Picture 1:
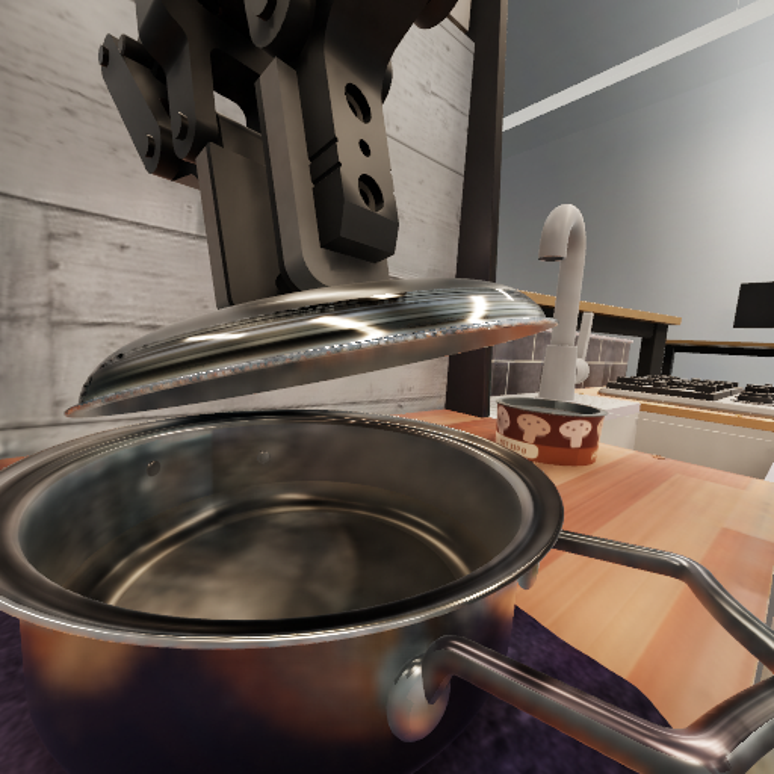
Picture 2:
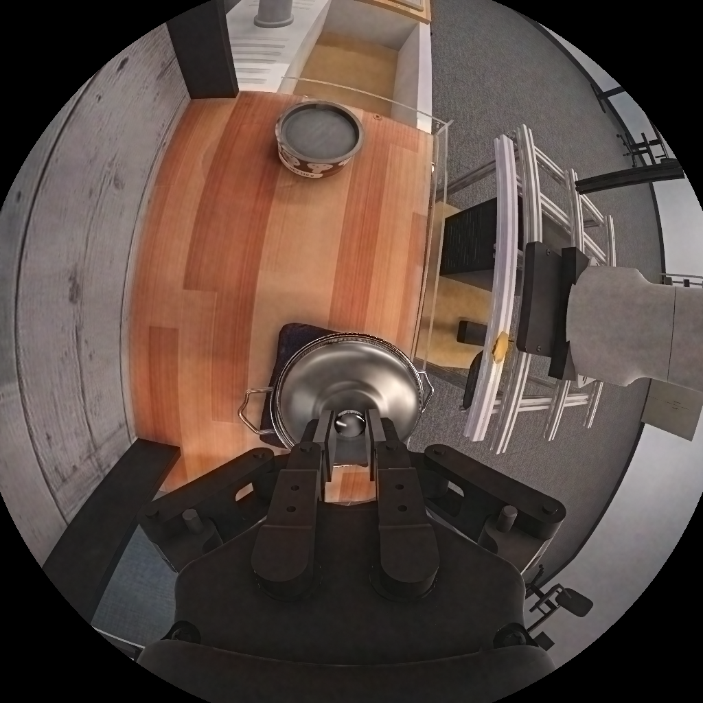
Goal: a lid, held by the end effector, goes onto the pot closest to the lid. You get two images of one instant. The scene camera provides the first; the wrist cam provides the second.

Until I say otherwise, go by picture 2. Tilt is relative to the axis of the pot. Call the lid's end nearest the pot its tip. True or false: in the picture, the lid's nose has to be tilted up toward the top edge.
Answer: False
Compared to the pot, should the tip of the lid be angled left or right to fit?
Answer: Left.
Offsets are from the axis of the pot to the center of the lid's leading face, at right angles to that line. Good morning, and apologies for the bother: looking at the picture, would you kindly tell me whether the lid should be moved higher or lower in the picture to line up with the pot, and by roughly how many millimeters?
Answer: Lower, by 7.1 mm
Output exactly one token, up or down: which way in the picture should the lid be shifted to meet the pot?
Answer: down
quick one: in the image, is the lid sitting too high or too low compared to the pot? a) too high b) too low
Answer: a
